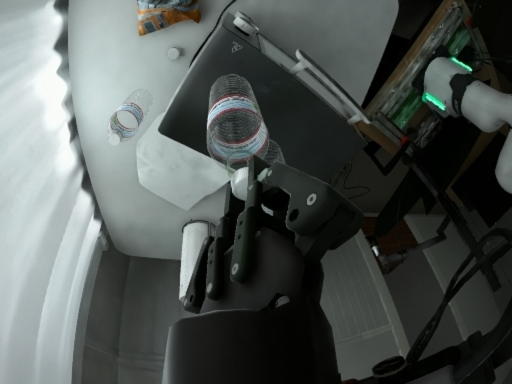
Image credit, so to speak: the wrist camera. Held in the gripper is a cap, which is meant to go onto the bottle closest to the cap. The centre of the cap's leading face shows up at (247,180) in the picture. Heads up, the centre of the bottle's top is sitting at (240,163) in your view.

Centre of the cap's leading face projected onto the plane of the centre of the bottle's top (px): (245,164)

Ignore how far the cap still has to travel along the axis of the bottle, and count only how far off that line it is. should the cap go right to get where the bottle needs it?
no

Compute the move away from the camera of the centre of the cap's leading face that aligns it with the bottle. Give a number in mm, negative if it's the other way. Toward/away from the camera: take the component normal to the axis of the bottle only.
-2
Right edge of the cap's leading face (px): (264,177)
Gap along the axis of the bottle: 21 mm

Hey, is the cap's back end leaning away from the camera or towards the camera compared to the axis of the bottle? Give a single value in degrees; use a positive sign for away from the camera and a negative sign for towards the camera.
1.2

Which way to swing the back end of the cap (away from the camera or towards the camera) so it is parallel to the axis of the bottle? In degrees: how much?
1.2° towards
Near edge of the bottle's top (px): (238,150)
